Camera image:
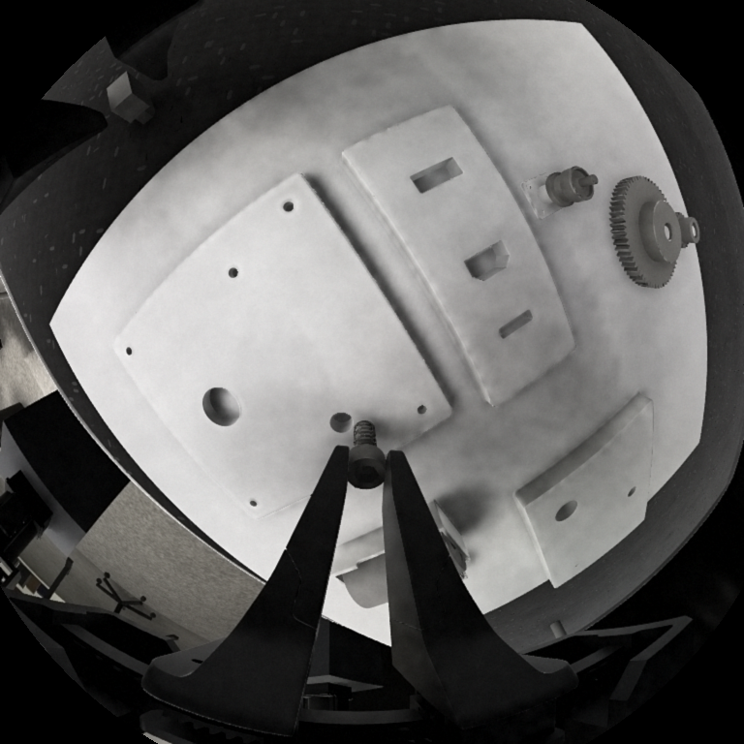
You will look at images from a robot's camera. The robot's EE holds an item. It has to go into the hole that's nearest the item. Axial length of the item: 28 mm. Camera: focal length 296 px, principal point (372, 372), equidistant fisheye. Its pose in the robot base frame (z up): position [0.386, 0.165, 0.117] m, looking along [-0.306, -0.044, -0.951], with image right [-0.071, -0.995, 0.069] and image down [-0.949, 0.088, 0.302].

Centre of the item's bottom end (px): (364, 428)
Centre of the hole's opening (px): (341, 422)
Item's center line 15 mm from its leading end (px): (365, 450)
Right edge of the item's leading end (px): (374, 428)
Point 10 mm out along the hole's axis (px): (340, 435)
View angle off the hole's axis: 27°
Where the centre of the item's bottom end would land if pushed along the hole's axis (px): (363, 425)
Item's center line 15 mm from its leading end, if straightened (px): (366, 449)
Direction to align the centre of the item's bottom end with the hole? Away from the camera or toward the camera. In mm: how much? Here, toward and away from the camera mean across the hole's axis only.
1.5 mm toward
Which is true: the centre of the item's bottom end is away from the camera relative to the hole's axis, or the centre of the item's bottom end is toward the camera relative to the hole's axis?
Away
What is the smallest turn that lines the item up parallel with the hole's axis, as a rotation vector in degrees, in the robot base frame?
[1, 1, 0]
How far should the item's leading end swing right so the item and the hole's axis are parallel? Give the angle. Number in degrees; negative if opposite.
-1
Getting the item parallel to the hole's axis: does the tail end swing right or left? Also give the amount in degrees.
1° right
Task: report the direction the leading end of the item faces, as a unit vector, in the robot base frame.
[0.02, -0.03, -1.00]
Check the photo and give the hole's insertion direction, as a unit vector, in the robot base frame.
[0.00, 0.00, -1.00]
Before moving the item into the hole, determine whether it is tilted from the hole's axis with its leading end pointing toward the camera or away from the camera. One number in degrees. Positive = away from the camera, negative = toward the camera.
-1
